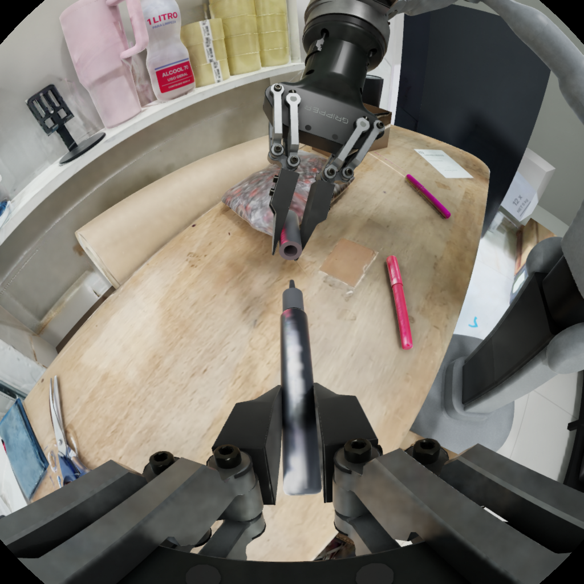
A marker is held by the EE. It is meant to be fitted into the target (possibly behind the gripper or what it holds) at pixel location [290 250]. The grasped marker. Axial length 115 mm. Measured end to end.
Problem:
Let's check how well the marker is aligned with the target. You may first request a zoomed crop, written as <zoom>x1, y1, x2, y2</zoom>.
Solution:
<zoom>240, 220, 340, 320</zoom>
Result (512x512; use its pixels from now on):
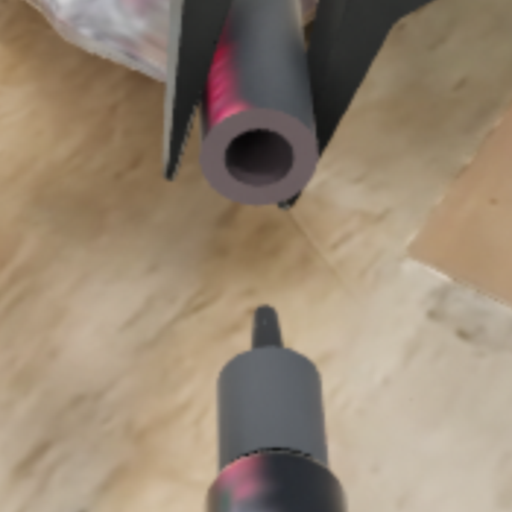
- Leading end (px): [265, 312]
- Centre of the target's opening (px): [259, 158]
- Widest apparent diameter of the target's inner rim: 70 px
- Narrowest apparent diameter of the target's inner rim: 57 px
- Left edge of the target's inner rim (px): [223, 160]
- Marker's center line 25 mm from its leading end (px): [273, 469]
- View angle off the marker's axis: 41 deg
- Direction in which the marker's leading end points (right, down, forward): [-0.03, -0.68, 0.73]
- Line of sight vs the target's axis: 35 deg
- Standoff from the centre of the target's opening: 25.1 mm
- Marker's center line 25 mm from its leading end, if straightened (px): [273, 471]
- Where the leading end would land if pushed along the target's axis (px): [258, 186]
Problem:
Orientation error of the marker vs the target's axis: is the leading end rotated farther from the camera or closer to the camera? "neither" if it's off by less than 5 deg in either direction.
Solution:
neither
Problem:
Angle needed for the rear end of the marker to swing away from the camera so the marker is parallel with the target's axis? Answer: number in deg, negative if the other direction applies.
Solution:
1
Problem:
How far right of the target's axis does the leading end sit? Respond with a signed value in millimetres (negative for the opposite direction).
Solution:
-0.3
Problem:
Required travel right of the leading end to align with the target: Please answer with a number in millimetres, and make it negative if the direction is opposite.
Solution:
0.3
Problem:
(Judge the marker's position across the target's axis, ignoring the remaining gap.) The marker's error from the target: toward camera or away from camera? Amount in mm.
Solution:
Away from camera, 4.5 mm.
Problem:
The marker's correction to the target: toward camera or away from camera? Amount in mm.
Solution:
Toward camera, 4.5 mm.
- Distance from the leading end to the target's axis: 4.5 mm
